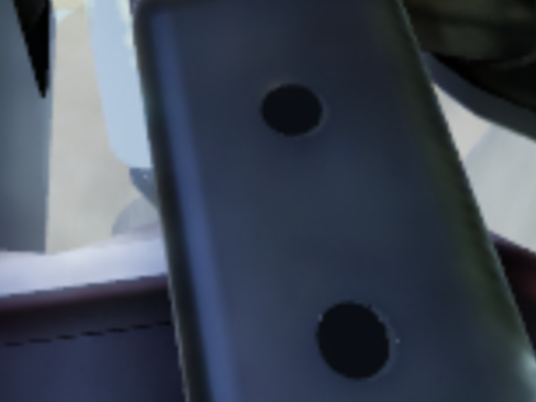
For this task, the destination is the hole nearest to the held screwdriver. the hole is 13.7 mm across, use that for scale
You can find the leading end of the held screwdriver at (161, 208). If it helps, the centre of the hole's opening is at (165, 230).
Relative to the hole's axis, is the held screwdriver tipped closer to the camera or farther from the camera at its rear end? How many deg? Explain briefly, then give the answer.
If it were straight, the held screwdriver would be seen about 48° from end-on
It's seen about 38° from end-on
Its rear end leans 48 - 38 = 10° closer to the camera, so its leading end points farther from the camera
So: 10 deg closer
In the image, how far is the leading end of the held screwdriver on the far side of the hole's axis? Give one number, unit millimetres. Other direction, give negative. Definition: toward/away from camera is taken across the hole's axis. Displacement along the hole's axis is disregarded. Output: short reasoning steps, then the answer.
Leading end at (161, 208), hole at (165, 230)
Gap along the axis ≈ 4.2 mm
Pushed straight in, it lands at (165, 236)
Its miss has a component of 6.3 px closer to the camera
Scale that way ≈ 6.23 px/mm
Offset = 6.3 / 6.23 = 1.0 mm
So: -1.0
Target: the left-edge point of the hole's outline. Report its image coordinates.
(110, 241)
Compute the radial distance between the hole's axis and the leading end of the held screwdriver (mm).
1.0
